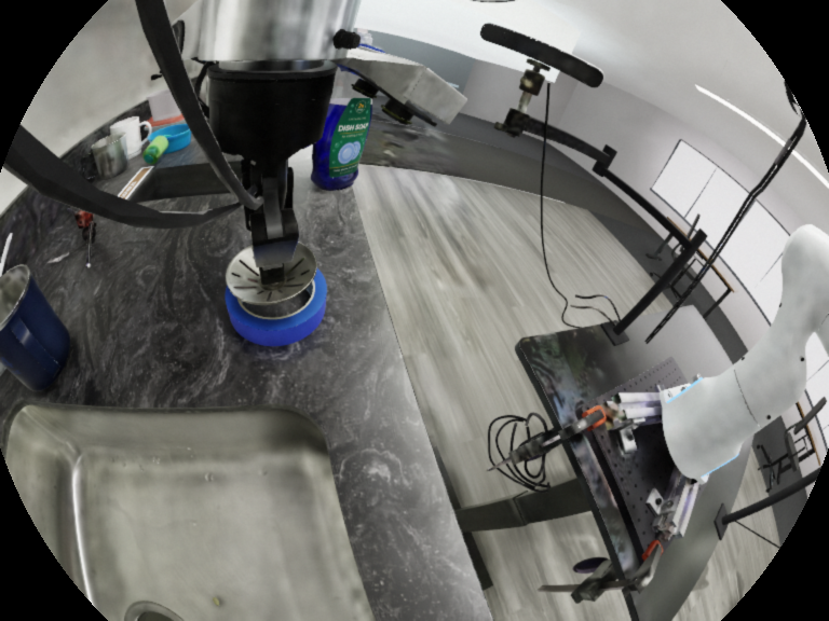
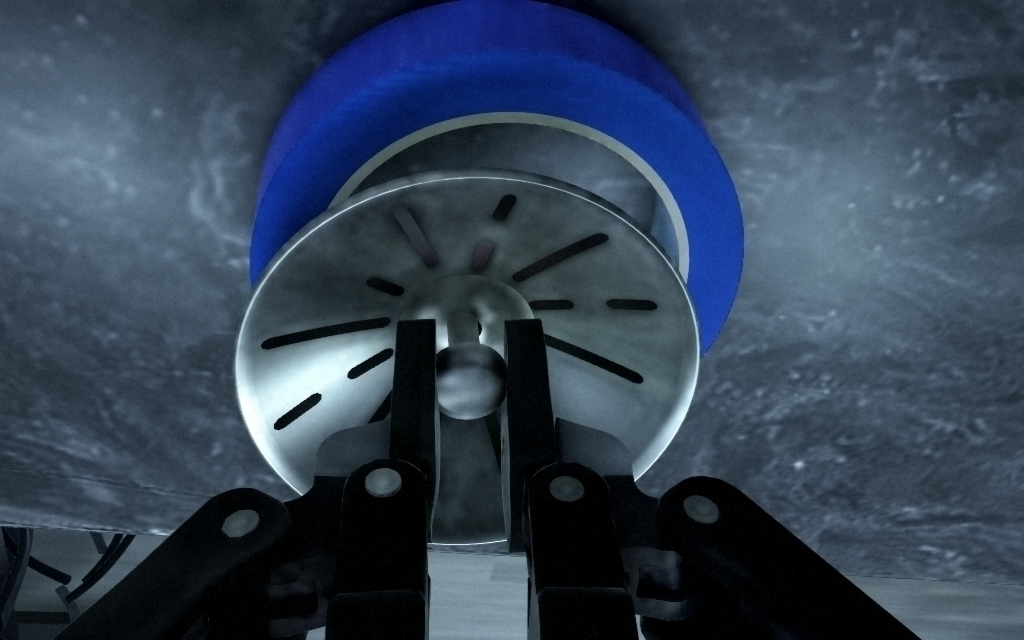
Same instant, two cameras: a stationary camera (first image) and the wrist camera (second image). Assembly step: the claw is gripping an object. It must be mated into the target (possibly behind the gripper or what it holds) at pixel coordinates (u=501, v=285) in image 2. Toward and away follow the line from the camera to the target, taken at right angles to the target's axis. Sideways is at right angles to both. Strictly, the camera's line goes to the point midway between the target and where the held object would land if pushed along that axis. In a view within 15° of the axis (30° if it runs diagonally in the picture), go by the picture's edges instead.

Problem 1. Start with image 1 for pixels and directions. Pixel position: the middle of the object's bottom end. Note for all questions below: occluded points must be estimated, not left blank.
[273, 281]

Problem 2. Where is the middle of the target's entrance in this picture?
[275, 287]

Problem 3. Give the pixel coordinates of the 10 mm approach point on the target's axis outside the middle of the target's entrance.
[274, 280]

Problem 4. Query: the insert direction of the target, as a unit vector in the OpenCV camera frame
[-0.26, 0.65, 0.72]

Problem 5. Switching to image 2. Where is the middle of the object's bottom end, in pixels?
[467, 328]

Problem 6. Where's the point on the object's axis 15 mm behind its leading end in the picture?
[471, 374]

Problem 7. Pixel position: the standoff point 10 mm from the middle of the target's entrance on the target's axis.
[505, 314]

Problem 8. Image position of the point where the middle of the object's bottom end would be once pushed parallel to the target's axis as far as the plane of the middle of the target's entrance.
[462, 276]

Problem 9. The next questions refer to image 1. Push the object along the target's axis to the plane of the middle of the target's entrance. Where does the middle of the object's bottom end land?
[274, 293]

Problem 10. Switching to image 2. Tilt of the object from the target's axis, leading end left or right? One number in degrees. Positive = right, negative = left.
0

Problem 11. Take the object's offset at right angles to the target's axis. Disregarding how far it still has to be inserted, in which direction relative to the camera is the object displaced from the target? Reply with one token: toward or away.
toward

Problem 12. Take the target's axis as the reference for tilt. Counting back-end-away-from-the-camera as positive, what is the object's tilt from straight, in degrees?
-4 degrees

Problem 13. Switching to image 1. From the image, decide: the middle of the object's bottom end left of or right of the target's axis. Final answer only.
Left

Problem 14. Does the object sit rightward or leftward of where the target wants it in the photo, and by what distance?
Leftward, 1.8 mm
